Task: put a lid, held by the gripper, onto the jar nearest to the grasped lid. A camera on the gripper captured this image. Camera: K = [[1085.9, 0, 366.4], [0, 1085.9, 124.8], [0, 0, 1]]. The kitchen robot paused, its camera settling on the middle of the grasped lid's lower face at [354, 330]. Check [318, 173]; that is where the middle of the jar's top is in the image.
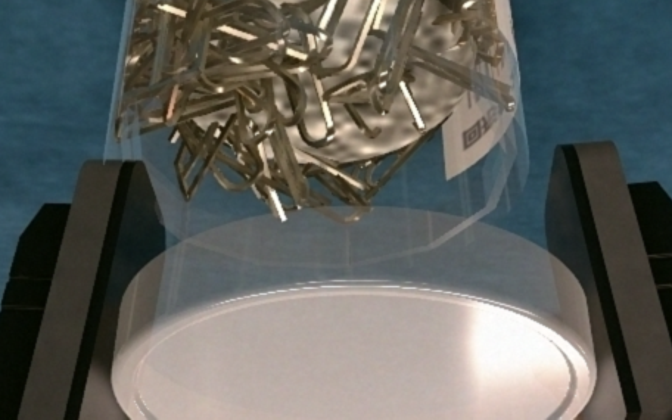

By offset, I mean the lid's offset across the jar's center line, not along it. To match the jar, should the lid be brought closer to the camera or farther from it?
Closer
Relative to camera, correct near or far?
Near
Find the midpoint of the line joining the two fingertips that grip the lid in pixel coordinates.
[351, 199]
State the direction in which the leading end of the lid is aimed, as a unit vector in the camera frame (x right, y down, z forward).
[-0.01, -0.80, 0.60]
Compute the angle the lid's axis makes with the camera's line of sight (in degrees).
64°
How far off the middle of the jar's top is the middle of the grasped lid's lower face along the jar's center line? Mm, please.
18.8 mm
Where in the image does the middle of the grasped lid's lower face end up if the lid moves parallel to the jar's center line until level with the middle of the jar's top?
[351, 202]
